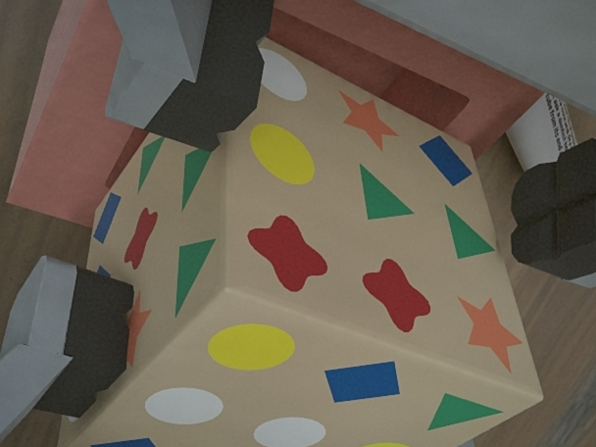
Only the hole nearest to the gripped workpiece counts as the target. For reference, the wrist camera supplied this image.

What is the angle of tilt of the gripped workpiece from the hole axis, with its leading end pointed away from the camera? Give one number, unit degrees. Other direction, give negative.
0
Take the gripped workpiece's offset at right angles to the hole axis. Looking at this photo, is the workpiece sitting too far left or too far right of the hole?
It's sitting too far left.
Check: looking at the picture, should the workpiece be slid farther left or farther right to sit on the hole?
Farther right
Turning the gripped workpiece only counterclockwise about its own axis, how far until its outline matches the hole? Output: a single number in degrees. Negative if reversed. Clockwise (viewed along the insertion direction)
4
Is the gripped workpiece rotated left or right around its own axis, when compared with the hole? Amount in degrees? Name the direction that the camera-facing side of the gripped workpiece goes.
4° right
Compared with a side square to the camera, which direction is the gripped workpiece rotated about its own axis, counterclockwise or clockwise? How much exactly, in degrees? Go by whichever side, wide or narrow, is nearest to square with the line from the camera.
35° clockwise
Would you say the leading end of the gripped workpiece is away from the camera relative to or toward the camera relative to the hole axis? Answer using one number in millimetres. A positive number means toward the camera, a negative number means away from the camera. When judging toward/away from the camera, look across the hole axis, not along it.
-0.4
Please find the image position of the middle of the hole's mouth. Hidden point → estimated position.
(279, 144)
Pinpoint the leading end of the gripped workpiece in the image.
(277, 178)
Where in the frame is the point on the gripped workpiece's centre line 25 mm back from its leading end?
(281, 274)
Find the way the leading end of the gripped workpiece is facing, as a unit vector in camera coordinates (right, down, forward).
[-0.04, -0.76, 0.64]
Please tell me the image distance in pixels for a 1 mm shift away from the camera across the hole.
3.4
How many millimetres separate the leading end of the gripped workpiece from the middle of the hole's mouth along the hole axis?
9.4 mm
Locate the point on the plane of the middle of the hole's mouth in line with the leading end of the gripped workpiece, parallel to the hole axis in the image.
(275, 146)
